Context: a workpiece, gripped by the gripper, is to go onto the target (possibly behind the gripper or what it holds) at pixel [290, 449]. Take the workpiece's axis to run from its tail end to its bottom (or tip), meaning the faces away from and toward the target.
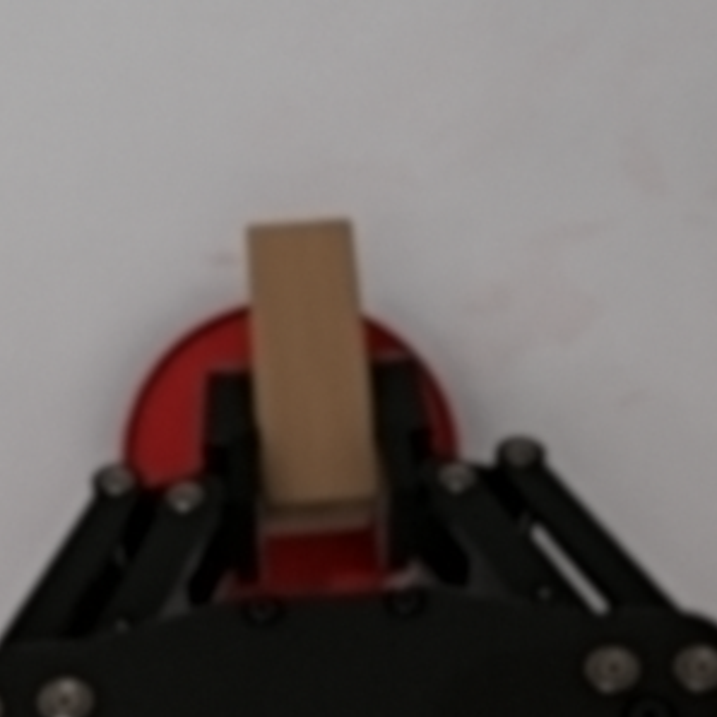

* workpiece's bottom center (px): (307, 405)
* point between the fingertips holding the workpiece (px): (309, 387)
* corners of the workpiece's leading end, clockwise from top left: (251, 289), (344, 282), (369, 527), (266, 535)
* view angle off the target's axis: 15°
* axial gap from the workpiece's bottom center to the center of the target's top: 19.7 mm
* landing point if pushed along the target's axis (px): (306, 436)
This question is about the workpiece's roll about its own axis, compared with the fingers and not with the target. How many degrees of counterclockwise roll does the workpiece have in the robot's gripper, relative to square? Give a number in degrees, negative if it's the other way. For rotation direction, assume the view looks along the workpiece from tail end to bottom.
1
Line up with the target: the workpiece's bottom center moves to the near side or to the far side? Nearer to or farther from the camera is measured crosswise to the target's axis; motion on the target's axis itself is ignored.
near side
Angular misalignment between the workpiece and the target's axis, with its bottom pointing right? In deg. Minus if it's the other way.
0
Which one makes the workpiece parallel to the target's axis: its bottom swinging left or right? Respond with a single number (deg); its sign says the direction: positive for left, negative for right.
0
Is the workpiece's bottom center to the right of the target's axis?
yes
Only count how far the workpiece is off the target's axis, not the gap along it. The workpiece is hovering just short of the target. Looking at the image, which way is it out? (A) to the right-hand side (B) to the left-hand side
A
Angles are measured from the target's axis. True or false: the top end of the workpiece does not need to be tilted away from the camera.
False
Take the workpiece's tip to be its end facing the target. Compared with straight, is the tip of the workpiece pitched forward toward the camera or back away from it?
The tip is pitched back away from the camera.
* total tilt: 3°
